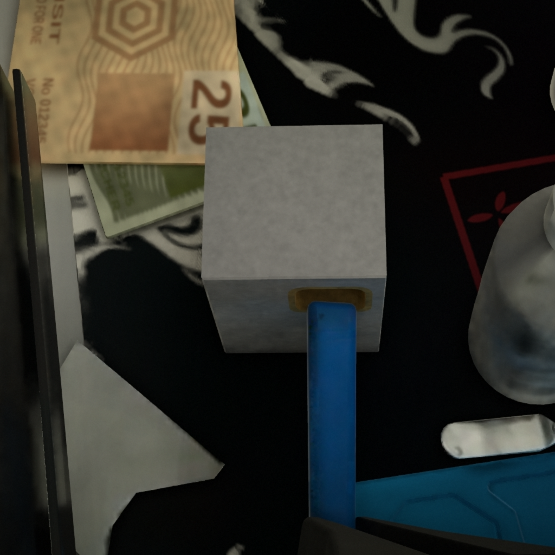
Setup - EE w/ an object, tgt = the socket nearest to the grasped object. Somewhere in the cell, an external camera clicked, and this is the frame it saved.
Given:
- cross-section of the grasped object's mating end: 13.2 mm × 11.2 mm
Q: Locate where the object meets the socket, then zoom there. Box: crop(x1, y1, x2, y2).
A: crop(210, 280, 440, 510)
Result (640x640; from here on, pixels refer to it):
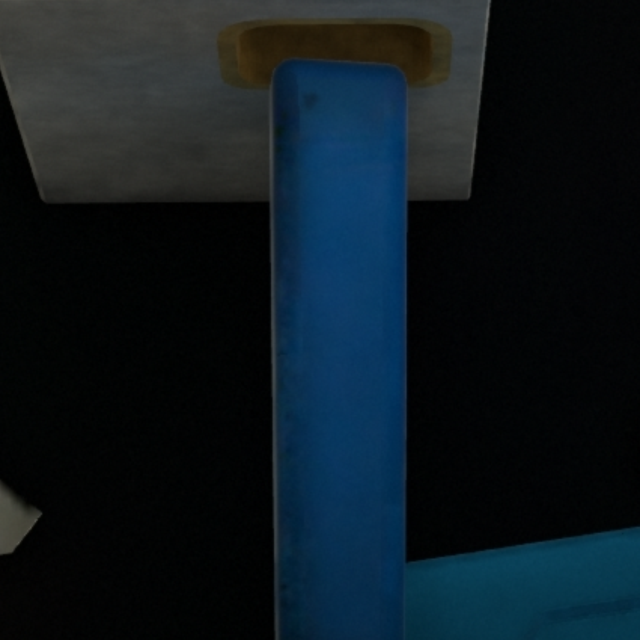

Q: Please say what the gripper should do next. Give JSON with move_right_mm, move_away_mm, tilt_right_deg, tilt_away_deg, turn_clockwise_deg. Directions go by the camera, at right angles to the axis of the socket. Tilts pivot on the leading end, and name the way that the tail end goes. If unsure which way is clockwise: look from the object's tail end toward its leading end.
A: {"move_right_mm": -0.2, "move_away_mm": -0.1, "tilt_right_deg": 0, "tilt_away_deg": -5, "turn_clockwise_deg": -4}

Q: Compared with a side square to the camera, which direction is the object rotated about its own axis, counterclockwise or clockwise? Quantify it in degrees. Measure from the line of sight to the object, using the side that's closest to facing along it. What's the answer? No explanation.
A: 3.3° clockwise
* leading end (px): (337, 66)
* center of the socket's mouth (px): (334, 54)
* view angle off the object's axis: 75.7°
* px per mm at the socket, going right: 10.2
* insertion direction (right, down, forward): [0.01, -0.93, 0.36]
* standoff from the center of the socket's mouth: 1 mm
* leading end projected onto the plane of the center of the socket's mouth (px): (337, 55)
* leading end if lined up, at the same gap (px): (334, 65)
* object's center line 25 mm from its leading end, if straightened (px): (339, 315)
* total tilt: 5.3°
